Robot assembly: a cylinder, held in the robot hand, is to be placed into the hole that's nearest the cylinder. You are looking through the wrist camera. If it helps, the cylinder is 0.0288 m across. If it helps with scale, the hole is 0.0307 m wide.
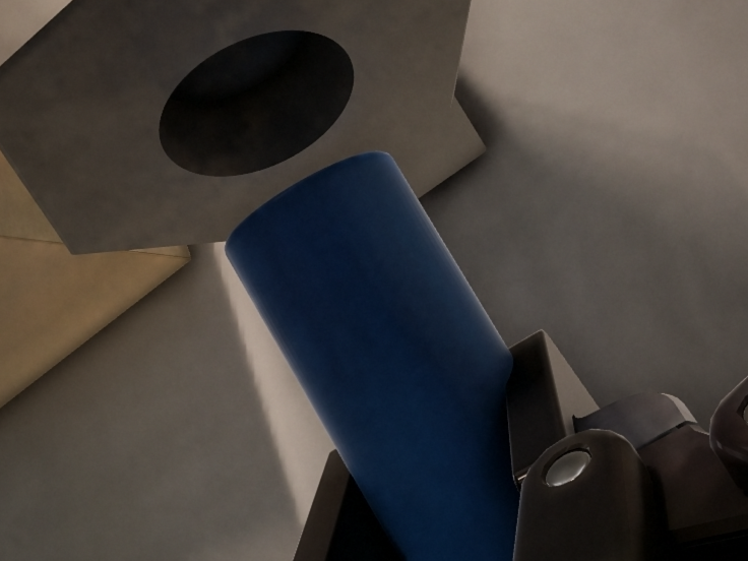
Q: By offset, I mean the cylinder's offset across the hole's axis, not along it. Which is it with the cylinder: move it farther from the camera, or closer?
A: Move it closer to the camera, 6.9 mm.
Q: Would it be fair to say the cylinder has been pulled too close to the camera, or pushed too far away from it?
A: pushed
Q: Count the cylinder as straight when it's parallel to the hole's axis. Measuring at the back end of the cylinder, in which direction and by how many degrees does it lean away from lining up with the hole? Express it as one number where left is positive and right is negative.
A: -4°
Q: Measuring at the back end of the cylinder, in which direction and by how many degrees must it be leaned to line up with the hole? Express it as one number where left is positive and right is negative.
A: +4°
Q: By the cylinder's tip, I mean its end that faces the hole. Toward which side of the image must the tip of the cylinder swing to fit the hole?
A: Right
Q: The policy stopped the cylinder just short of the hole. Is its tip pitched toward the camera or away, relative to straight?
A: Its tip is pitched toward the camera.
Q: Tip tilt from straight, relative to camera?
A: 17° toward the camera.
